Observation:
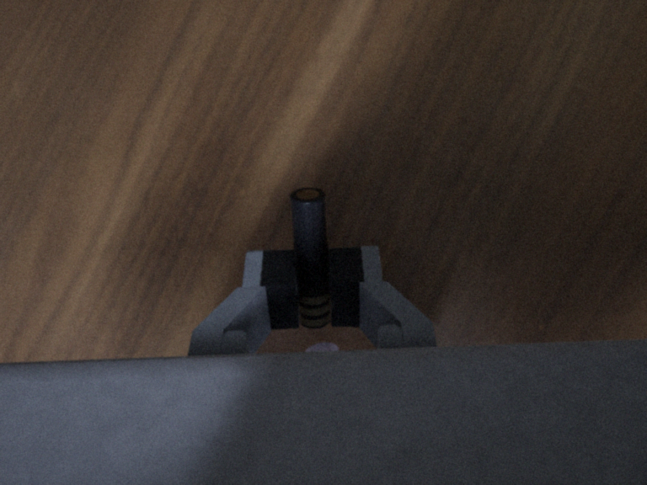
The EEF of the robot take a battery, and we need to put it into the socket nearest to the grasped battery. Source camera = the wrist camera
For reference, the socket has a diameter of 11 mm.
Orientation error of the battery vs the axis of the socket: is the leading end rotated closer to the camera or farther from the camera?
farther
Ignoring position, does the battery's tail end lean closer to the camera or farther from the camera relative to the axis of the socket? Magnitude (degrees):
closer, 8 degrees
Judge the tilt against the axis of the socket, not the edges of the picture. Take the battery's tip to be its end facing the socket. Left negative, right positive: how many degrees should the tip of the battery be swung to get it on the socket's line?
7°
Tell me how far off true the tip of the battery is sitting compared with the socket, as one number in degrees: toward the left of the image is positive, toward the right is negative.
7°
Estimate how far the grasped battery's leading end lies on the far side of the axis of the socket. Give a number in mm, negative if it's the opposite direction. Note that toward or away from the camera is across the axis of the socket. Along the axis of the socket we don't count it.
3.9
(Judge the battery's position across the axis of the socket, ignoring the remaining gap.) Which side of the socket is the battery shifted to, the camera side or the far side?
The far side, 3.9 mm.
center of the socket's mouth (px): (321, 351)
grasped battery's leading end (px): (315, 322)
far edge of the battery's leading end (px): (313, 312)
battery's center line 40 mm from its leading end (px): (308, 208)
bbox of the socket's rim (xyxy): [304, 342, 338, 361]
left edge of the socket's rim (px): (304, 355)
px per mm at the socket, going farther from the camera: 1.7
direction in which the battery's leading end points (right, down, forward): [0.04, 0.87, 0.50]
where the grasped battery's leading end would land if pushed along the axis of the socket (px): (320, 345)
